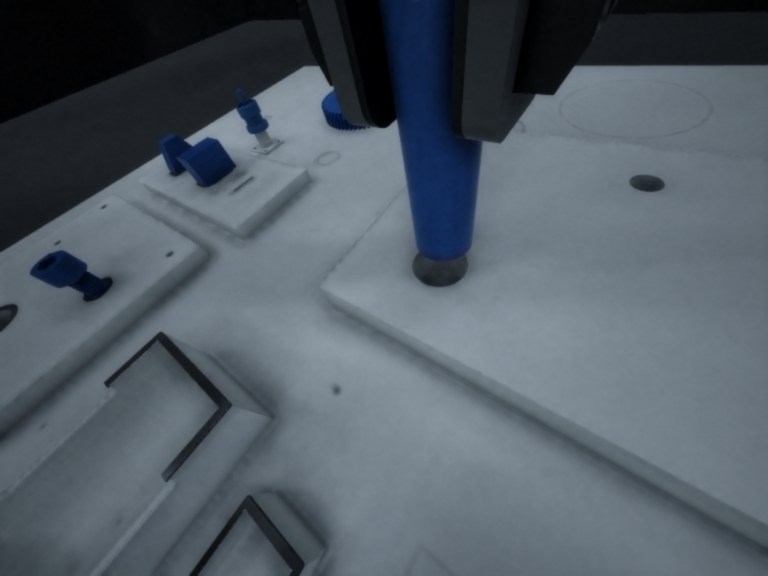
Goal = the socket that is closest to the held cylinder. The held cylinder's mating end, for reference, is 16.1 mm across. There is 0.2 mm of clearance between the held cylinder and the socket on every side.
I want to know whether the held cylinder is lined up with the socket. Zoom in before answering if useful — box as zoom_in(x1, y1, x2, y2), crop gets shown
zoom_in(250, 0, 650, 400)
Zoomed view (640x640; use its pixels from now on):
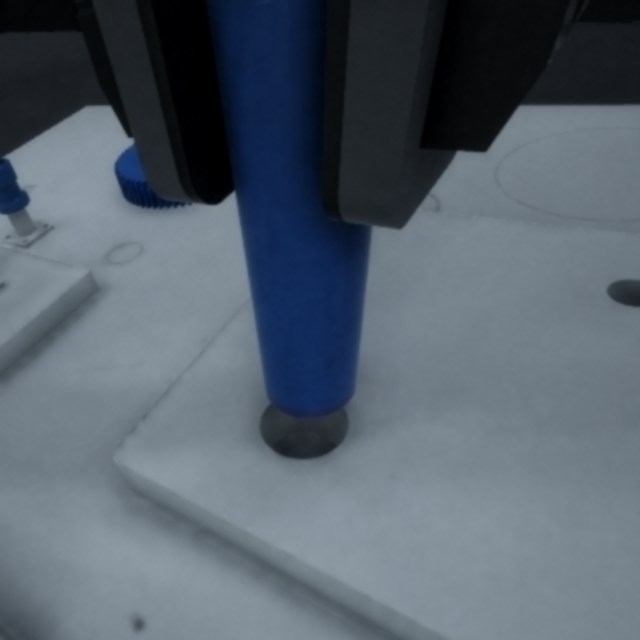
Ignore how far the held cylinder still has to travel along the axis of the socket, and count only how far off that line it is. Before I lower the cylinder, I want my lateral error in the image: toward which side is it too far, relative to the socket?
The right.
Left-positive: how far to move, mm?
1 mm
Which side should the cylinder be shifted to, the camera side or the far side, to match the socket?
The camera side, 2 mm.
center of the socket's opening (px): [303, 422]
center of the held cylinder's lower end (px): [309, 385]
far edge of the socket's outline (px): [303, 390]
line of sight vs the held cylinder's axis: 43.4 deg
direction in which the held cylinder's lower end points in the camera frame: [0.19, 0.55, 0.81]
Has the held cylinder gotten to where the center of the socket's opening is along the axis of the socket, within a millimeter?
no
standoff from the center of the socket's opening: 8 mm
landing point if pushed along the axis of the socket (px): [309, 415]
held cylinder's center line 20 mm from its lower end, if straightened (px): [309, 287]
